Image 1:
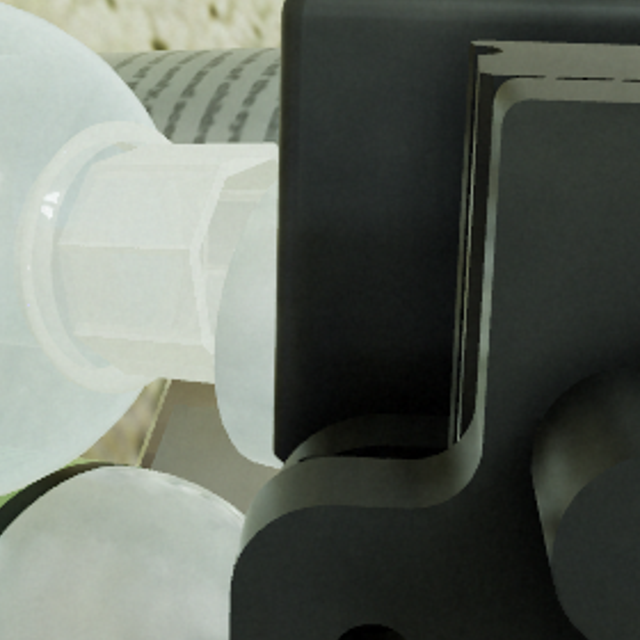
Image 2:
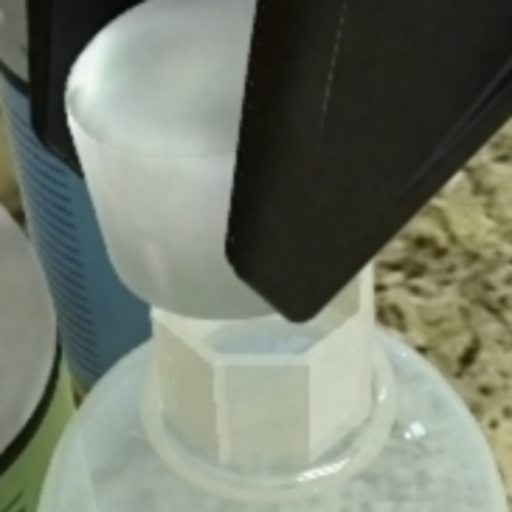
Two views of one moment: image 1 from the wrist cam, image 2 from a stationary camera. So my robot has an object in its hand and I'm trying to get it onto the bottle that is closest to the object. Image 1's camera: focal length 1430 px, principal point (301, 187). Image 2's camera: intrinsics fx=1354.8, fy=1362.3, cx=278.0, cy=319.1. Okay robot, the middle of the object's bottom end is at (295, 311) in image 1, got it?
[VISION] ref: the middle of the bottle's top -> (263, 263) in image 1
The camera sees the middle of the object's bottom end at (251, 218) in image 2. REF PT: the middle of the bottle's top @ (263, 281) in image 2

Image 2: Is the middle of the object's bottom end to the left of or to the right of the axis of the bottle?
Left

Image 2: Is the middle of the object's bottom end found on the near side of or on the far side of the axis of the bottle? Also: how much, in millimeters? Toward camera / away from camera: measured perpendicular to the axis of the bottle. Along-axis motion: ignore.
4.3 mm to the far side

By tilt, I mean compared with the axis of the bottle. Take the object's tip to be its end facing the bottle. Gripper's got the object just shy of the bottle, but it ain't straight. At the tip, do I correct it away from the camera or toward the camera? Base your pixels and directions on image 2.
Away

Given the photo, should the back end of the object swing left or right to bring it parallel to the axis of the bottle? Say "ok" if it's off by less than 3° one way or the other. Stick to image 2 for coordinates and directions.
Right

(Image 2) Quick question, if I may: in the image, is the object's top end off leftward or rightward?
It is off 8° leftward.
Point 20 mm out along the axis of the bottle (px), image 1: (448, 272)
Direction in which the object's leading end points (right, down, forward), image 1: [-0.87, -0.14, 0.47]
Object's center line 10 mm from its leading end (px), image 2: (232, 137)
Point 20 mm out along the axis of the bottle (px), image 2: (257, 125)
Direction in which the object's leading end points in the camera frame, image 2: [0.16, 0.71, 0.69]
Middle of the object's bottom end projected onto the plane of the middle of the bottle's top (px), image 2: (252, 250)
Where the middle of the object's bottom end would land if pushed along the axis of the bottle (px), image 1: (256, 308)
